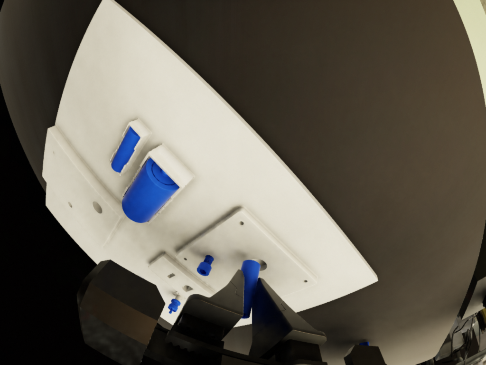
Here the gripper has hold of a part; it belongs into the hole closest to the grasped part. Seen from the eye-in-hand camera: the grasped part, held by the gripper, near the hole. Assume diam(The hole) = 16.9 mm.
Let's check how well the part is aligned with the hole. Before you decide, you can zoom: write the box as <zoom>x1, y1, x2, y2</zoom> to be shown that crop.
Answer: <zoom>200, 210, 300, 310</zoom>
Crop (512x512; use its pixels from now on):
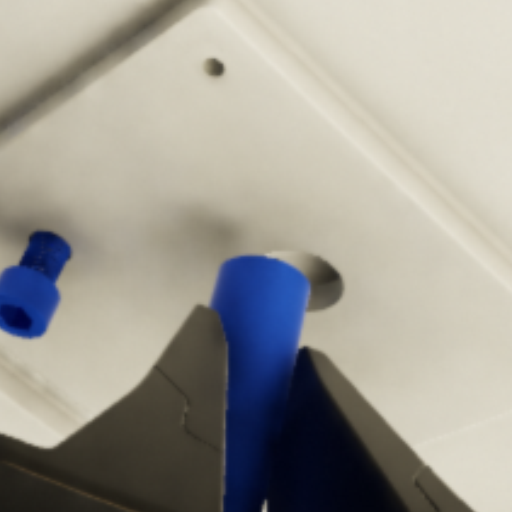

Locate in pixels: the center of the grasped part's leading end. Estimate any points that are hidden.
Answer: (264, 279)

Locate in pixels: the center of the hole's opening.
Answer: (297, 282)

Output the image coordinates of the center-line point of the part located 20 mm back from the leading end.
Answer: (240, 379)

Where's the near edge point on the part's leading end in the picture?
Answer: (270, 255)

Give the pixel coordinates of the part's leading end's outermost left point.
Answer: (218, 268)

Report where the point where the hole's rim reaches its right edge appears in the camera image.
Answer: (342, 293)

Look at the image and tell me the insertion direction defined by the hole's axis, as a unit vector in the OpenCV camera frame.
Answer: [0.25, -0.46, 0.86]

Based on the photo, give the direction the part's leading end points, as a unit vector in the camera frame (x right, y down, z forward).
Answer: [0.22, -0.58, 0.78]

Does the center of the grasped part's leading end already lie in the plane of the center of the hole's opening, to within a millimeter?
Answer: no

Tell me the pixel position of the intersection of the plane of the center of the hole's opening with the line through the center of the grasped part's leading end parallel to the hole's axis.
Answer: (278, 232)

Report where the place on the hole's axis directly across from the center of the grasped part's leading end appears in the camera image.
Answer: (284, 329)

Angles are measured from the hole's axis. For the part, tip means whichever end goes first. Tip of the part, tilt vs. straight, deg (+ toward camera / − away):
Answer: 8°

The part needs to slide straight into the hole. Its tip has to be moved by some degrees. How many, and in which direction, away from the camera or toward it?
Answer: 8 degrees, away from the camera.

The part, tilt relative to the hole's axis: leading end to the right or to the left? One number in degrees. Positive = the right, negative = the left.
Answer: -3

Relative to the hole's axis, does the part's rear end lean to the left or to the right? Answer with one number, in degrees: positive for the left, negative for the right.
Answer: -3

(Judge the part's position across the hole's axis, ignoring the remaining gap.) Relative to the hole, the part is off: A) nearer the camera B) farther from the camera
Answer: A

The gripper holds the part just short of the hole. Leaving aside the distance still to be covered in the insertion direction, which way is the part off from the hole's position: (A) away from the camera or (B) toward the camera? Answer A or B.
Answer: B
